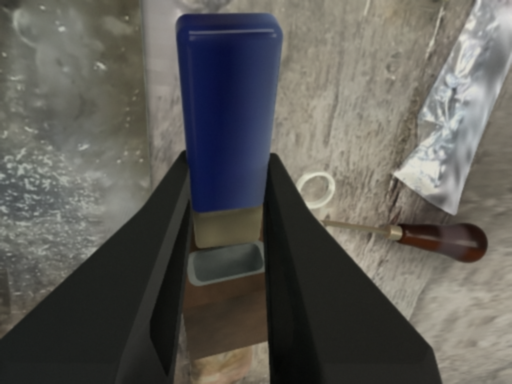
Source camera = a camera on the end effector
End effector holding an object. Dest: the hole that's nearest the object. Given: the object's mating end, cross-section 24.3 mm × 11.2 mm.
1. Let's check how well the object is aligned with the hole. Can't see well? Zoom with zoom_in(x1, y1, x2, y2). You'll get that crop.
zoom_in(90, 10, 400, 320)
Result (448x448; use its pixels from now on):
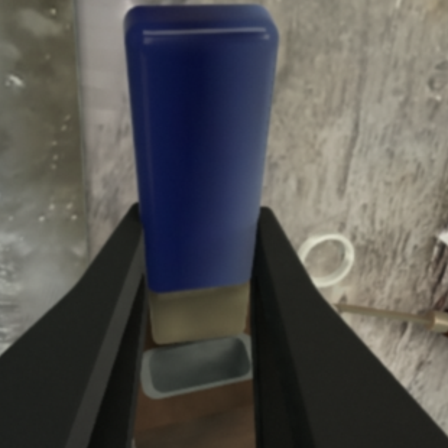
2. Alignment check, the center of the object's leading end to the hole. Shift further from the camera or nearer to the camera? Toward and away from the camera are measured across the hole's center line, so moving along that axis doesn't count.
nearer
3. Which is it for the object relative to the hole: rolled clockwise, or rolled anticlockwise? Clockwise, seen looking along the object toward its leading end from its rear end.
clockwise
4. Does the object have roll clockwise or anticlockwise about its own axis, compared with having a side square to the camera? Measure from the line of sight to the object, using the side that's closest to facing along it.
anticlockwise
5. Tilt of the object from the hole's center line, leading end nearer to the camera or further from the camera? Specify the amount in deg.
1° nearer
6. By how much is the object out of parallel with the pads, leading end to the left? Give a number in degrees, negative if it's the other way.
0
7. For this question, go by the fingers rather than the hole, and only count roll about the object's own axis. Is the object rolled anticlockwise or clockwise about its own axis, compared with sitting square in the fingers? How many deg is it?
11° anticlockwise
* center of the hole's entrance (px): (199,363)
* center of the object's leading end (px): (197,325)
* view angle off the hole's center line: 33°
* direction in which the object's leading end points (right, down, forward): [-0.07, 0.69, 0.72]
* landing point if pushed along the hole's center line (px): (197,337)
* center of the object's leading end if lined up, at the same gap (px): (200,351)
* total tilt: 1°
